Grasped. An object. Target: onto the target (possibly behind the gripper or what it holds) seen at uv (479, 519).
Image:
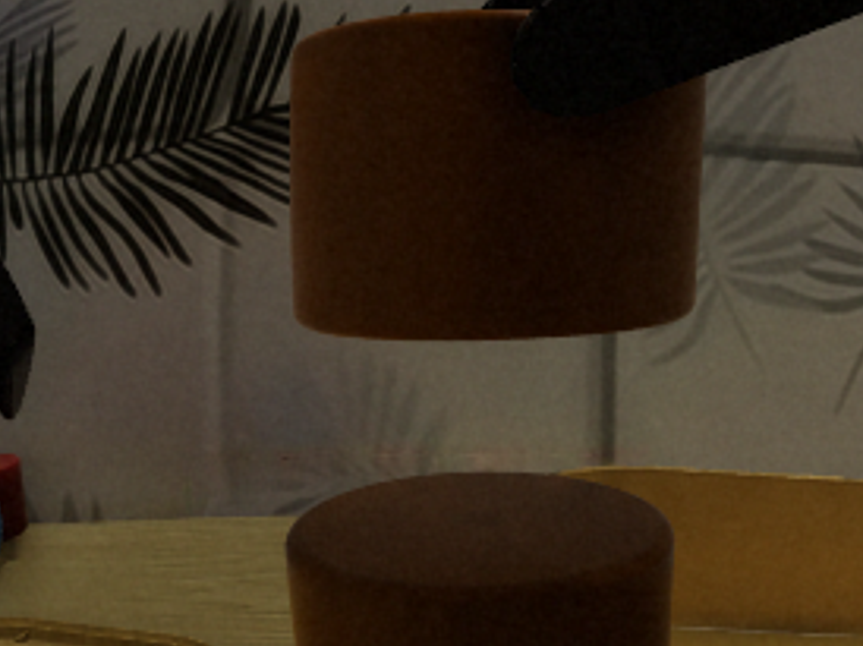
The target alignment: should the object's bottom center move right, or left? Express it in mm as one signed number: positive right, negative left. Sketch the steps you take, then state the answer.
Bottom at (494, 313), target at (479, 519)
Gap along the axis ≈ 27.8 mm
Pushed straight on, it lands at (492, 511)
Its miss has a component of 13.7 px right
Scale that way ≈ 7.11 px/mm
Offset = 13.7 / 7.11 = 1.9 mm
=> -1.9

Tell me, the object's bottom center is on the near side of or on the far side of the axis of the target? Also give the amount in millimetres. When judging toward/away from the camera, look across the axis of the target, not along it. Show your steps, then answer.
Bottom at (494, 313), target at (479, 519)
Gap along the axis ≈ 27.8 mm
Pushed straight on, it lands at (492, 511)
Its miss has a component of 7.0 px to the far side
Scale that way ≈ 2.16 px/mm
Offset = 7.0 / 2.16 = 3.2 mm
=> Far side, 3.2 mm

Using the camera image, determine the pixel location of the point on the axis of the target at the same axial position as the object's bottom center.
(479, 316)

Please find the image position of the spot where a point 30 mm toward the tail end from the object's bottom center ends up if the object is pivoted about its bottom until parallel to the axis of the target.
(504, 90)

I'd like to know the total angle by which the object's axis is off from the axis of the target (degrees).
2°
